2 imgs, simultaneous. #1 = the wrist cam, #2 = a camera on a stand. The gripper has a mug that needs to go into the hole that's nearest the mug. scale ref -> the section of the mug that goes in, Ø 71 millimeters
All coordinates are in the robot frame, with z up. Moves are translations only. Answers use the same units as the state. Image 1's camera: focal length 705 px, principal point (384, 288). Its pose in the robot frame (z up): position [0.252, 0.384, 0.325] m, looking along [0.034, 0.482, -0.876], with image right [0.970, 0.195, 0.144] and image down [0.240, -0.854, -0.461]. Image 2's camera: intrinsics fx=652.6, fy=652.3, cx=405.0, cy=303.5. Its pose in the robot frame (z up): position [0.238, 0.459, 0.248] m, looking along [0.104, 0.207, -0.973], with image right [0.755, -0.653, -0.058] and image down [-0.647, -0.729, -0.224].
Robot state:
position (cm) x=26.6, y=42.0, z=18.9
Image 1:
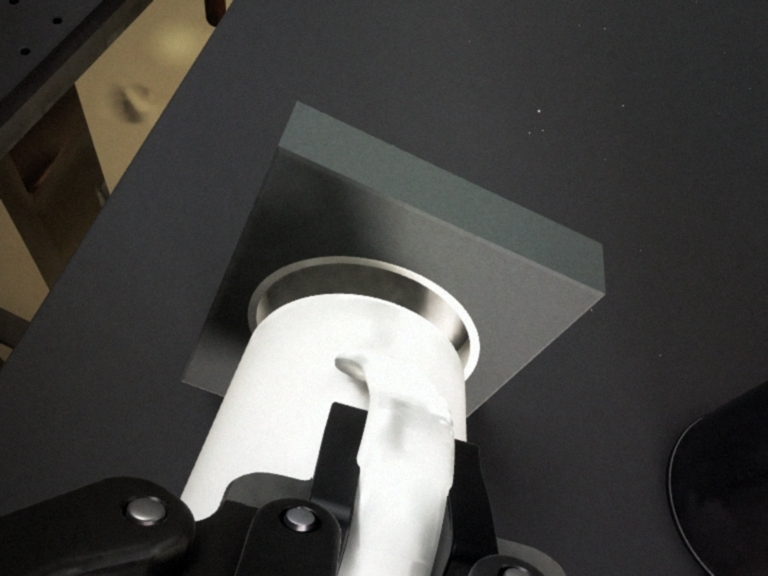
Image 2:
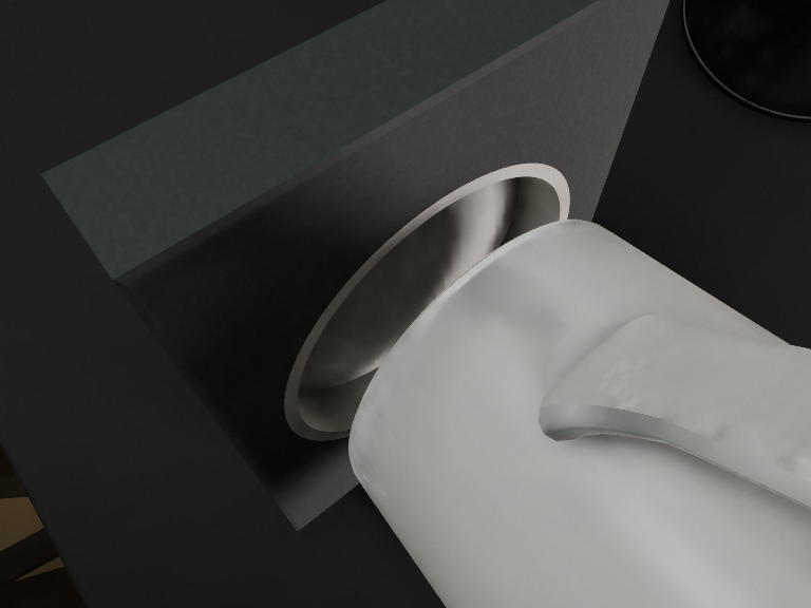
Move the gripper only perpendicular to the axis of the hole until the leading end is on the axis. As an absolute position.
x=26.6, y=41.9, z=18.6
